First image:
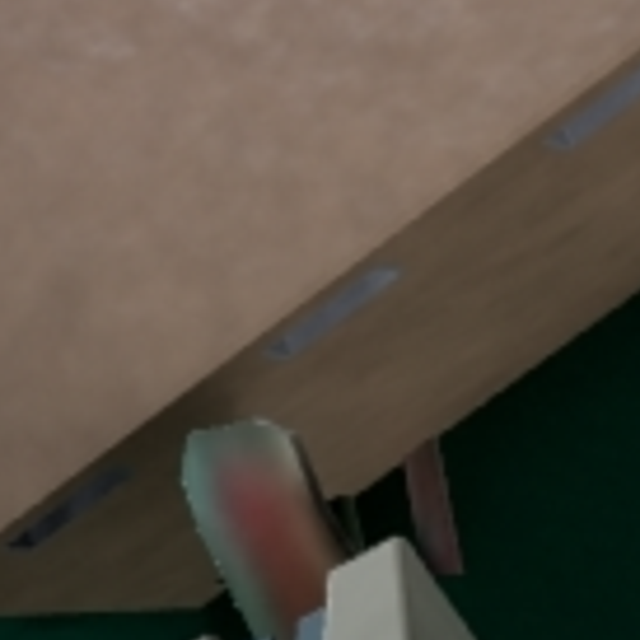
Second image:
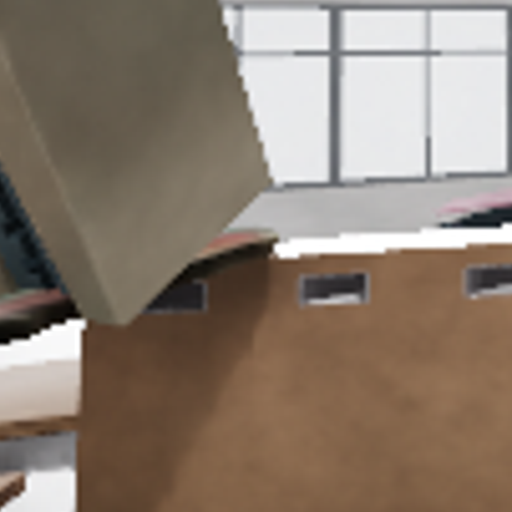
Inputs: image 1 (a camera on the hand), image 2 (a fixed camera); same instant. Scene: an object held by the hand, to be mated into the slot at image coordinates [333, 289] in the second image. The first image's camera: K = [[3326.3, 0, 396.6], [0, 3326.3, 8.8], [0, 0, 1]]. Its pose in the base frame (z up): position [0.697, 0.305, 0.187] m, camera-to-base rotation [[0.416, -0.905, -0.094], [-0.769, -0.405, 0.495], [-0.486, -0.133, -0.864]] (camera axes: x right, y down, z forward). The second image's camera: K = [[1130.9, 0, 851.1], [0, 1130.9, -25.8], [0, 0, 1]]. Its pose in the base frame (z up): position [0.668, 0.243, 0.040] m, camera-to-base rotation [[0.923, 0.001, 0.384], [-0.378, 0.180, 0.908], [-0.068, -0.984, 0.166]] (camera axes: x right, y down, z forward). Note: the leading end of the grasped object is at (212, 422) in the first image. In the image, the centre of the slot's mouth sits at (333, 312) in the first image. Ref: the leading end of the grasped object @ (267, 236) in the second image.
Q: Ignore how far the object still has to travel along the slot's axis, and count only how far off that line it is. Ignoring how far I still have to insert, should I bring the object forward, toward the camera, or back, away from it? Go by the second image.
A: I should bring it forward.

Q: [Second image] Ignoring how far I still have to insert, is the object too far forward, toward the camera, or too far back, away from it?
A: It's too far back.

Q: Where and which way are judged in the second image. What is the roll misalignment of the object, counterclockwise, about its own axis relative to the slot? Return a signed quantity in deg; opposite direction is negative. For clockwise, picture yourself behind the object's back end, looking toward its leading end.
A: -10

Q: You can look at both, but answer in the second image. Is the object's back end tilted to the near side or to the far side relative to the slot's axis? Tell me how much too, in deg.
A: 3° to the far side

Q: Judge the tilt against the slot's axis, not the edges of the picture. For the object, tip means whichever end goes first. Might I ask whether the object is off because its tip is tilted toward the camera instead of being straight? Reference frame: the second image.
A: Yes

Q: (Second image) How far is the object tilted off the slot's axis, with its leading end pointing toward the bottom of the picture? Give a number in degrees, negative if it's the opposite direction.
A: -8

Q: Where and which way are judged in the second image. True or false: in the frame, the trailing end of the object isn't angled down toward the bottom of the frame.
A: False
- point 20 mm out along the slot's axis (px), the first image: (506, 633)
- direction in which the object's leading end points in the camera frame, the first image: [-0.49, -0.84, 0.25]
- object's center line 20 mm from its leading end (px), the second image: (127, 279)
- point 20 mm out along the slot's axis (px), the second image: (215, 312)
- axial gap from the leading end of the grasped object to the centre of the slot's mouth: 3 mm
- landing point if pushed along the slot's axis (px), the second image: (284, 234)
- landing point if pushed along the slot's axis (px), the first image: (186, 370)
